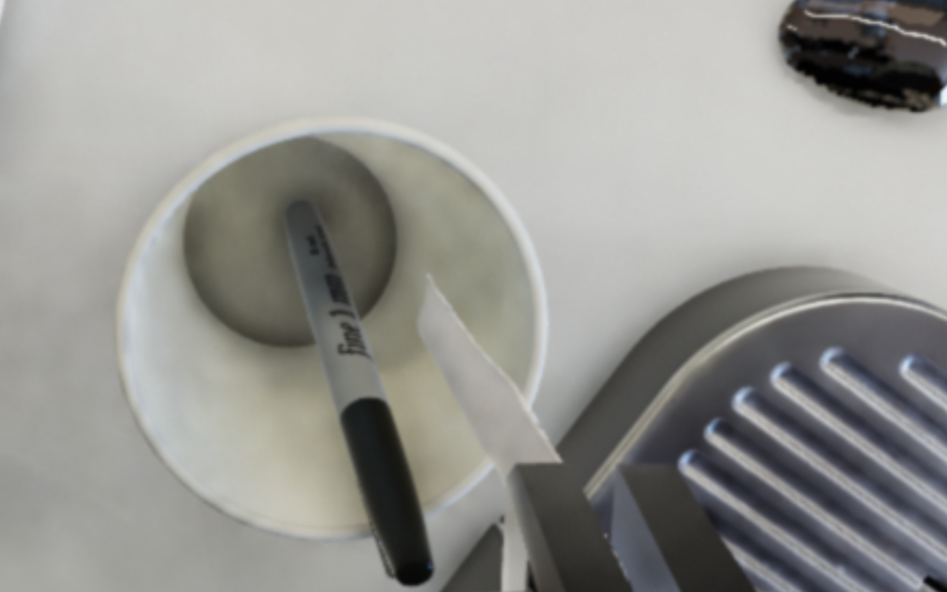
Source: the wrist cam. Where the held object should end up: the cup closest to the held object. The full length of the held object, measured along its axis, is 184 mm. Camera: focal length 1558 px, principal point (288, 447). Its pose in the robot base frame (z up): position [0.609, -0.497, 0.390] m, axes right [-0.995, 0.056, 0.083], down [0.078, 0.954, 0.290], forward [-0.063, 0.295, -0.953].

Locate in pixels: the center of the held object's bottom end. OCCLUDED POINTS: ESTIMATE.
(428, 309)

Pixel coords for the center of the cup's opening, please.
(333, 339)

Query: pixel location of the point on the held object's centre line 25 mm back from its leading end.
(441, 332)

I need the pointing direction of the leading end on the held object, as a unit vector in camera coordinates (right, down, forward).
[-0.01, -0.26, 0.97]

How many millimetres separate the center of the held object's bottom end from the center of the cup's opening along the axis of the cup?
Unclear from nearly end-on: probably 0 to 28 mm. A look from the side would settle it.

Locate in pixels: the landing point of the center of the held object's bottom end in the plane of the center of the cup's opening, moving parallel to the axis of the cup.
(427, 308)

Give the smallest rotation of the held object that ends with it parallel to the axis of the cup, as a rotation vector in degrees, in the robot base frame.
[-2, -4, 0]

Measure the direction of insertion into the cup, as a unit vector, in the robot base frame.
[0.00, 0.00, -1.00]

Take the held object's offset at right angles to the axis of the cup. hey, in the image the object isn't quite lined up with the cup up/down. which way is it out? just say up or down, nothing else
up

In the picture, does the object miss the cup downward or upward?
It misses upward in the picture.

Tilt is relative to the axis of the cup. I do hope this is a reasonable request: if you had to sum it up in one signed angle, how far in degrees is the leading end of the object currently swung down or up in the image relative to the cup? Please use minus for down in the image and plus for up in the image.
-1.9°

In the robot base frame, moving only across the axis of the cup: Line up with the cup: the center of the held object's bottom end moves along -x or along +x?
+x

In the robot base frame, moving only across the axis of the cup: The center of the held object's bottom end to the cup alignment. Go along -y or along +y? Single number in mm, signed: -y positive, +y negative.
-4.9

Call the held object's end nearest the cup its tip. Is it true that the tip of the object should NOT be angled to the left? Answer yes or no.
no

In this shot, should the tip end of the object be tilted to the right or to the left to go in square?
It should be tilted to the left.
